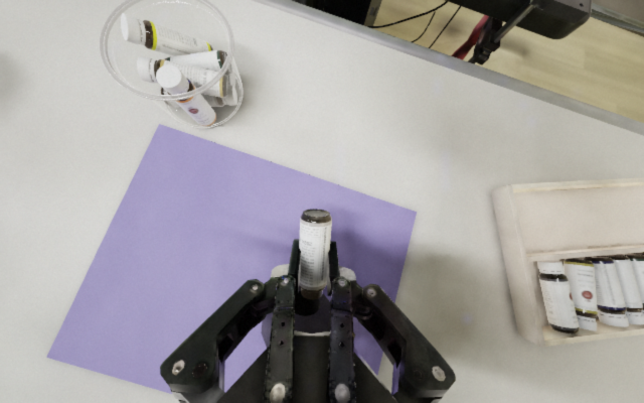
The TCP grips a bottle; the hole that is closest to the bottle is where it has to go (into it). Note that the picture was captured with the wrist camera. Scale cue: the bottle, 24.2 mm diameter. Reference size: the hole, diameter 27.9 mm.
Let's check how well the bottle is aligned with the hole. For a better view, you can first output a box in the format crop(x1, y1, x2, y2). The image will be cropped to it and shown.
crop(230, 170, 420, 360)
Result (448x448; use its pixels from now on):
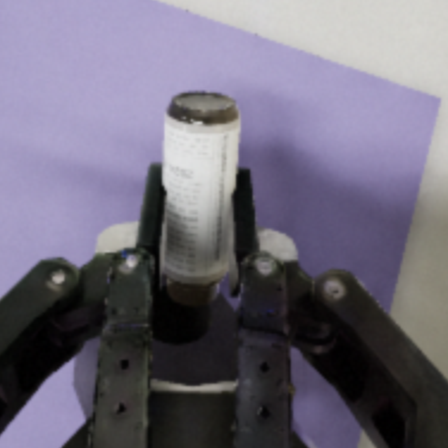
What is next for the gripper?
Tilt the bottle's back end 6 deg right and 3 deg towards the camera, pivoting on its leading end. Shift the bottle 0.51 cm left. Then guide it straight in.
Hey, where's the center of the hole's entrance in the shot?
(174, 312)
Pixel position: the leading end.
(193, 288)
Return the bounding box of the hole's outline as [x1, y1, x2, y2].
[135, 285, 212, 344]
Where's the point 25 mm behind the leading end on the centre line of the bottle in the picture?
(196, 225)
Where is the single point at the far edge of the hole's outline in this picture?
(179, 285)
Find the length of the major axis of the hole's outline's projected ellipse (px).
77
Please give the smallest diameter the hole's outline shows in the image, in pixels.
59
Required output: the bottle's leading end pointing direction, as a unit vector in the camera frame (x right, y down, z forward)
[-0.06, 0.97, 0.25]
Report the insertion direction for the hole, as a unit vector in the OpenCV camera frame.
[-0.16, 0.94, 0.31]
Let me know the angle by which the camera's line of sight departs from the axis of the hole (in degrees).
47
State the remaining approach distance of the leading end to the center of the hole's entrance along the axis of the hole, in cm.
1.17 cm
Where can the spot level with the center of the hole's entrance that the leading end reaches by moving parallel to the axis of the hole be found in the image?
(188, 314)
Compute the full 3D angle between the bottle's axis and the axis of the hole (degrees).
7
